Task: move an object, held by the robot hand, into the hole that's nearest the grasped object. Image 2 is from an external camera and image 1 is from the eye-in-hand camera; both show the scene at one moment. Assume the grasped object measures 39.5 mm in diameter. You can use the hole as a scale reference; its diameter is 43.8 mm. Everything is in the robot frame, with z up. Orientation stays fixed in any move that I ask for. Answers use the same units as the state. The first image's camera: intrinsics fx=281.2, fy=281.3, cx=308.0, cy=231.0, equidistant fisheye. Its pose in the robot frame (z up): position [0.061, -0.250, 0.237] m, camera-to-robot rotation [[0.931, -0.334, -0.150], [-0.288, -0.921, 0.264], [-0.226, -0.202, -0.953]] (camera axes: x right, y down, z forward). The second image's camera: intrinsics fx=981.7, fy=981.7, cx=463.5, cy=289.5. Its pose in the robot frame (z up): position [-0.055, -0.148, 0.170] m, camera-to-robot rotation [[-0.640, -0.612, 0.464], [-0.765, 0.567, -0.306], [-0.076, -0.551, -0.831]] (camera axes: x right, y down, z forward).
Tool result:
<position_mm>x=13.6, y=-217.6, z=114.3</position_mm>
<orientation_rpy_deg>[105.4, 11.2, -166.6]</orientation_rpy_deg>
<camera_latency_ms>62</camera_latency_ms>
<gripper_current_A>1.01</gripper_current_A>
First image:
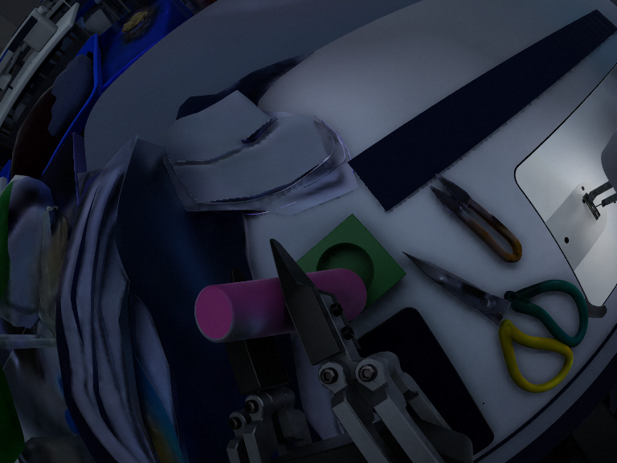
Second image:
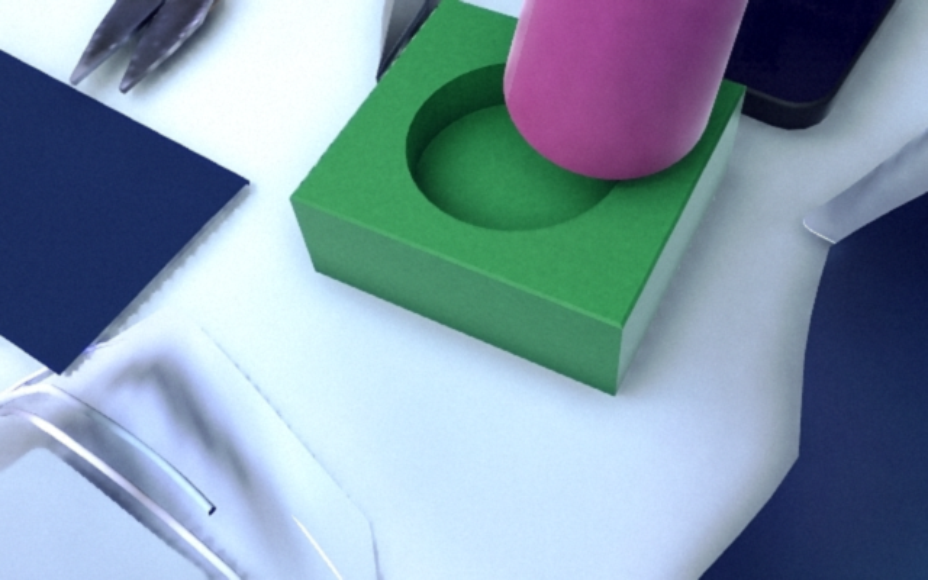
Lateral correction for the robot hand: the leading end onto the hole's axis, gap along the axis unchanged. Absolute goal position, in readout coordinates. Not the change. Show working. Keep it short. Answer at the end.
Now at x=13.6, y=-217.6, z=114.3
Move by x=7.9, y=16.3, z=0.0
x: 13.6 + 7.9 = 21.5
y: -217.6 + 16.3 = -201.3
z: 114.3 + 0.0 = 114.3
Final answer: x=21.5, y=-201.3, z=114.3
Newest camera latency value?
62 ms
